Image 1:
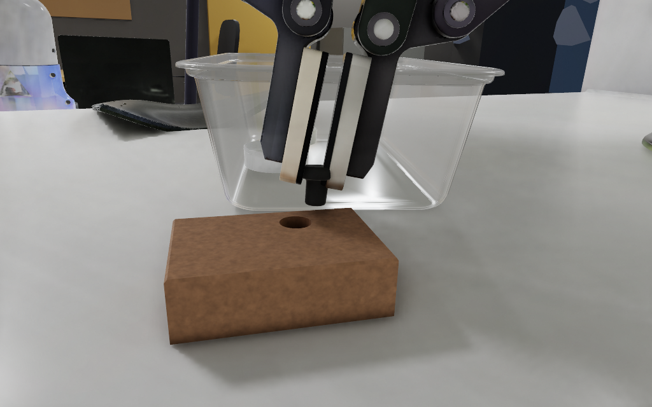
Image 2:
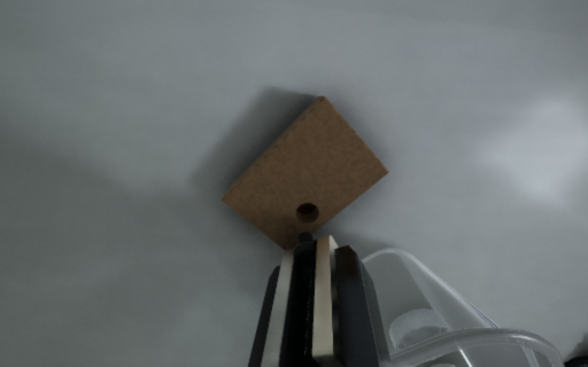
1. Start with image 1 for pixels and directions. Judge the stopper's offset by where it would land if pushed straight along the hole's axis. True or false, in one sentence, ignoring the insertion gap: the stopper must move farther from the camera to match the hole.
False, it must not move farther from the camera.

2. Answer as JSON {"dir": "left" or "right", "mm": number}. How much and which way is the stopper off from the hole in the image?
{"dir": "right", "mm": 5.3}

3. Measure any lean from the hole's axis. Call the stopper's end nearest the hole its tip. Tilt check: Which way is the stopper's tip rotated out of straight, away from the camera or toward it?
The tip is rotated 8° toward the camera.

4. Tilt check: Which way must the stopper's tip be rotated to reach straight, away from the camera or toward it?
The tip must be rotated 8° away from the camera.

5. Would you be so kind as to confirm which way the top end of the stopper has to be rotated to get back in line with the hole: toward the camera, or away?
Toward

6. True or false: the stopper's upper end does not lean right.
false

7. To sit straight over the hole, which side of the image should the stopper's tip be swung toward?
Right
